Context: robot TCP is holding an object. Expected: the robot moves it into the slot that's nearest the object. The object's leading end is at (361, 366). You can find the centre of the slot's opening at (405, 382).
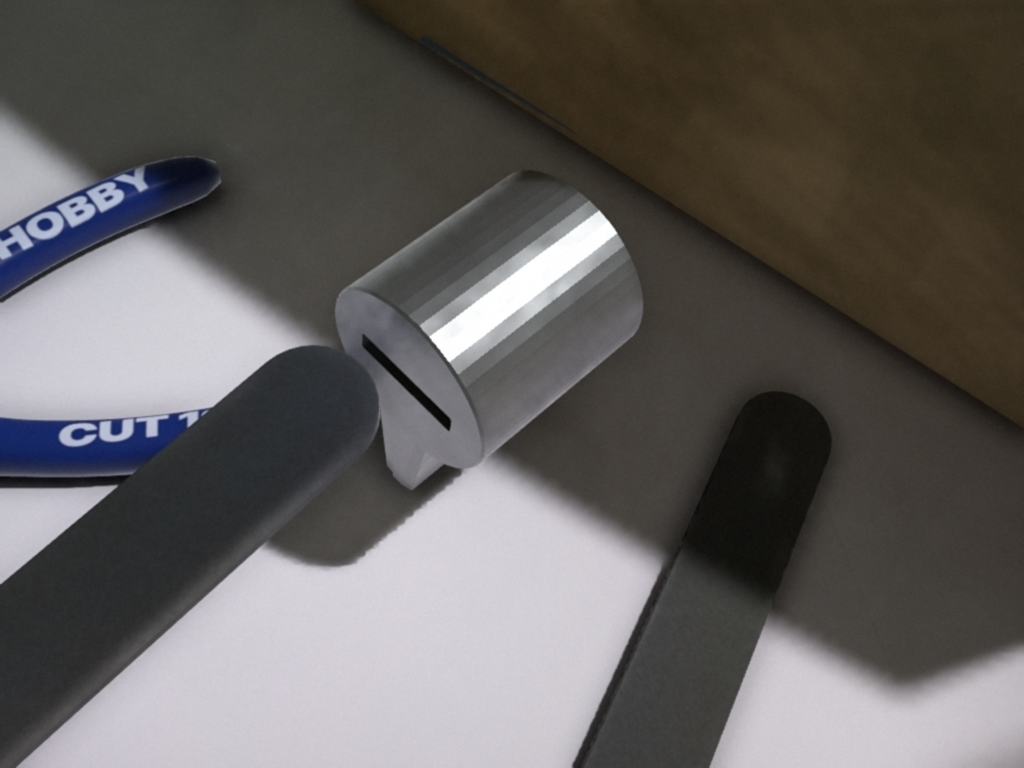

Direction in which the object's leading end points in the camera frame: [0.70, -0.65, 0.31]
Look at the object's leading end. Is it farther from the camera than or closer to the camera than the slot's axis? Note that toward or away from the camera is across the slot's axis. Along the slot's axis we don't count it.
Closer
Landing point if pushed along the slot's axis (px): (398, 340)
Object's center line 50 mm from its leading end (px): (117, 578)
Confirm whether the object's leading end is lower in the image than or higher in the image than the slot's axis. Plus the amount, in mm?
Higher, 6.6 mm
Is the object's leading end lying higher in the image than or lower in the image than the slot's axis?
Higher
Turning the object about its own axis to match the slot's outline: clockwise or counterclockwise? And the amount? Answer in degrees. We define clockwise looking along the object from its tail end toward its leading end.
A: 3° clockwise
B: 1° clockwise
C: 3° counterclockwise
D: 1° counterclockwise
C
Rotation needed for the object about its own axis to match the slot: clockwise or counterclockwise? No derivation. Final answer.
Counterclockwise
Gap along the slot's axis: 8.0 mm
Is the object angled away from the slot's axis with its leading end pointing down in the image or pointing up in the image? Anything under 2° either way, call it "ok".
Up
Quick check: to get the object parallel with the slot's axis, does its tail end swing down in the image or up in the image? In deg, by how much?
Up, 4°
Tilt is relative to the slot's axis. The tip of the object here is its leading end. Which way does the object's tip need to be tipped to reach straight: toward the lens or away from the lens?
Away from the lens, by 7°.
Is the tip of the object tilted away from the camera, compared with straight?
No
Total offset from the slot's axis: 11.1 mm
